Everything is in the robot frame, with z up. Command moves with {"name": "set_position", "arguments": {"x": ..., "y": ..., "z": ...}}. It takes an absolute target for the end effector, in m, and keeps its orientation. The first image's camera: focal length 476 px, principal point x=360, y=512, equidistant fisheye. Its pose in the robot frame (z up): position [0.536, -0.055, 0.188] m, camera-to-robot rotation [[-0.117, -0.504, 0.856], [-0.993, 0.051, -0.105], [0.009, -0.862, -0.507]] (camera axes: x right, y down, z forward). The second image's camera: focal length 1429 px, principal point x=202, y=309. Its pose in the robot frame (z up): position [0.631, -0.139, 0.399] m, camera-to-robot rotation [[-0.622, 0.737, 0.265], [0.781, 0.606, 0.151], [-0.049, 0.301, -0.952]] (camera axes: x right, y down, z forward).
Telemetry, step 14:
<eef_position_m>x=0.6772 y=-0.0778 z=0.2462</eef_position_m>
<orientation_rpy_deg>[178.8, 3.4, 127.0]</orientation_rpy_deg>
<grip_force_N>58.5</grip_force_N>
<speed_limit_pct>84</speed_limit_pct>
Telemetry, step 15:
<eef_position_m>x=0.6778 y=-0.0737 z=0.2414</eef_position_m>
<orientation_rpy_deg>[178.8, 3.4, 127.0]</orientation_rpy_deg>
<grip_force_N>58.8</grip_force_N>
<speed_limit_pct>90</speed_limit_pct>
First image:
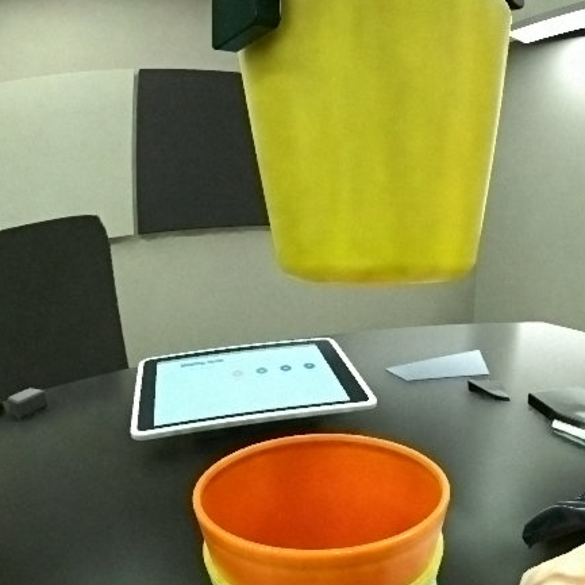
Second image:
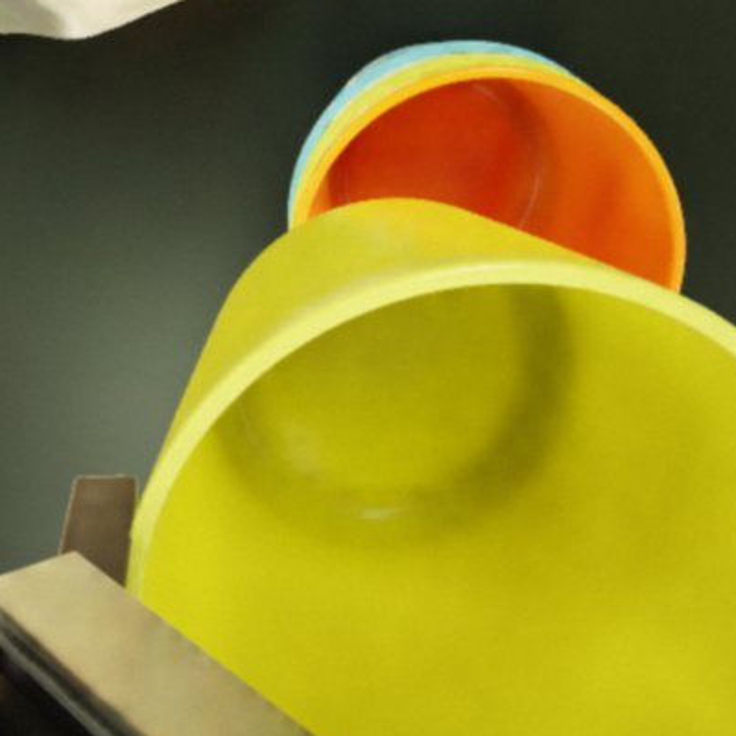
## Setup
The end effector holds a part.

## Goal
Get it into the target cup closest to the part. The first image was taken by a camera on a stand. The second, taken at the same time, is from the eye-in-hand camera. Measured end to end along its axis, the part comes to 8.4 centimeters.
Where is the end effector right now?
x=0.6778 y=-0.0737 z=0.2414
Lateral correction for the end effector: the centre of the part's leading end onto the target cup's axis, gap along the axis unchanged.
{"name": "set_position", "arguments": {"x": 0.6621, "y": -0.0555, "z": 0.2414}}
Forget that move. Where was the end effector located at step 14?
x=0.6772 y=-0.0778 z=0.2462
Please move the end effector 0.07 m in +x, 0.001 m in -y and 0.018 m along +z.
{"name": "set_position", "arguments": {"x": 0.7478, "y": -0.0747, "z": 0.2594}}
